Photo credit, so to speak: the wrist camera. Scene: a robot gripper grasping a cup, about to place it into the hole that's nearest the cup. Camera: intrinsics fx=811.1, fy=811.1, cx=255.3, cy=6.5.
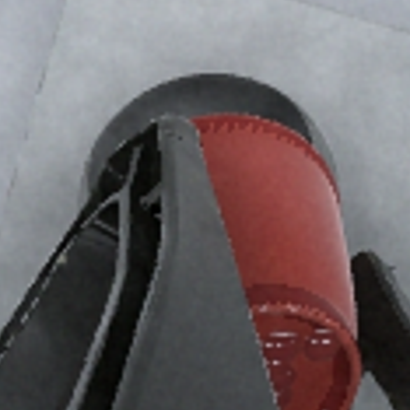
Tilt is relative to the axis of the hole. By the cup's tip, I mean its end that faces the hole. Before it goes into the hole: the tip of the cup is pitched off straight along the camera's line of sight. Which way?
Toward the lens
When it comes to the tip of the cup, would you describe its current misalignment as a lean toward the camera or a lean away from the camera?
Toward
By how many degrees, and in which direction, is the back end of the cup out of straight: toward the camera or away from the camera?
19°, away from the camera
